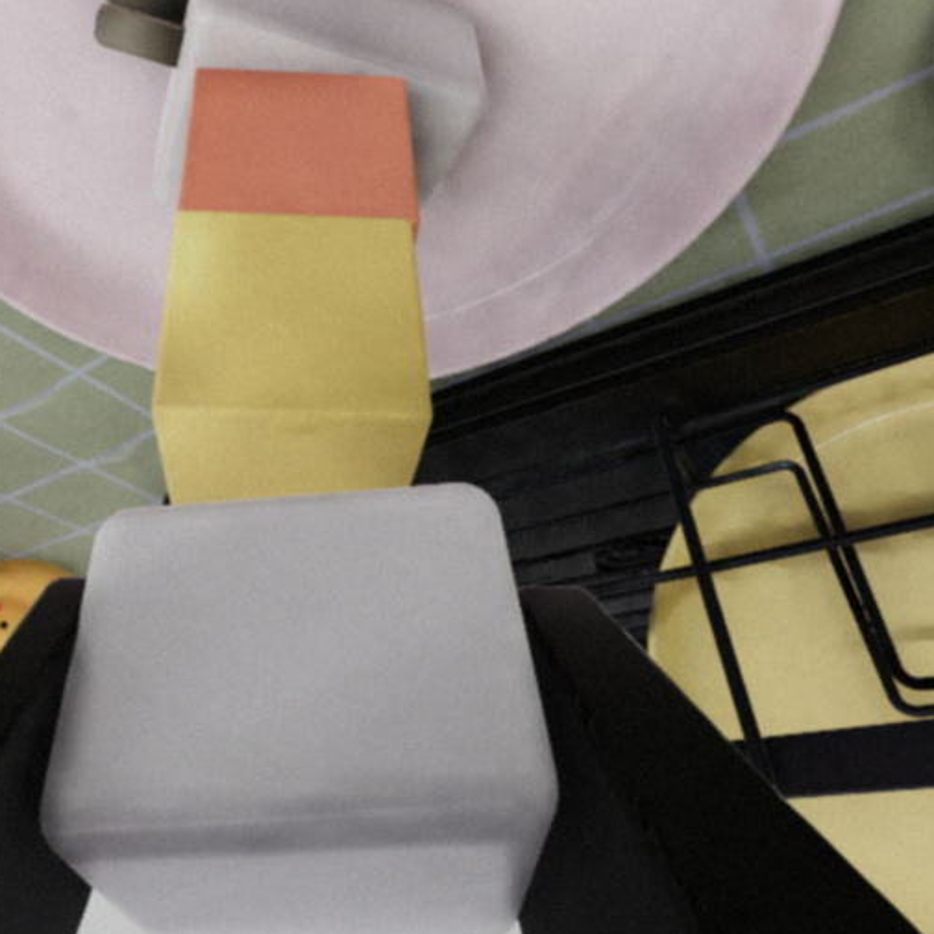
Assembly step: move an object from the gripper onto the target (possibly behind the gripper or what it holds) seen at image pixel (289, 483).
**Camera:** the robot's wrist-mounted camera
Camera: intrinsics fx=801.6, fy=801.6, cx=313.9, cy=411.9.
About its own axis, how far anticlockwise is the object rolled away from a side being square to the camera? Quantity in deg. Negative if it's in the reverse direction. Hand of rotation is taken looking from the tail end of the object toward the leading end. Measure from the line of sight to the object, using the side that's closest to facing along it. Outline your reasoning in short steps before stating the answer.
Across its leading end, its midline runs from x=148, y=601 to x=478, y=579
Square to the camera, that would run from x=145, y=593 to x=477, y=587
So it's rolled about 5° anticlockwise
Final answer: 5
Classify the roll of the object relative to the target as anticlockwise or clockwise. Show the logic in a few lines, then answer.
Across its leading end, its midline runs from x=148, y=601 to x=478, y=579
Matched to the target, that would run from x=144, y=588 to x=475, y=592
So it's rolled about 9° anticlockwise
Final answer: anticlockwise
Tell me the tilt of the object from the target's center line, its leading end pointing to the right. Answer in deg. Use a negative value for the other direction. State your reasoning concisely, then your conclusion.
Leading end at x=311, y=590
20 mm back along its center line: x=315, y=809
If it were straight, that would be at x=312, y=819
The difference has a component of 2.2 px to the right
At about 12.22 px/mm, that's 2.2 / 12.22 = 0.2 mm
Its tail end leans asin(0.2 / 20) = 1° that way, so its leading end points to the left
Final answer: -1
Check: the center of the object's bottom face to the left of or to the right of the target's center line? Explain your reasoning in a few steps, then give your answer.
Leading end at x=311, y=590, target at x=289, y=483
Gap along the axis ≈ 23.7 mm
Pushed straight on, it lands at x=311, y=390
Its miss has a component of 21.4 px to the right
Scale that way ≈ 8.0 px/mm
Offset = 21.4 / 8.0 = 2.7 mm
Final answer: right
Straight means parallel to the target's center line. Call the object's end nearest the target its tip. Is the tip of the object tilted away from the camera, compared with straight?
Yes
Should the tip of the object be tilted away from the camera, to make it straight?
No
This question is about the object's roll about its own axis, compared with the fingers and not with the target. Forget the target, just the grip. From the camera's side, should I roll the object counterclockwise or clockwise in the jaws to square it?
clockwise
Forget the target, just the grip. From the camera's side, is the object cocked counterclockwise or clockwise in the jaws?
counterclockwise
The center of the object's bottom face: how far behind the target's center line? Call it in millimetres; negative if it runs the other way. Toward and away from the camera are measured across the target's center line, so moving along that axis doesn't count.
-22.3
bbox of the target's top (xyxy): [147, 411, 435, 537]
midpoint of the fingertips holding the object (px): x=310, y=667
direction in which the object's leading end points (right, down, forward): [-0.02, -0.72, 0.69]
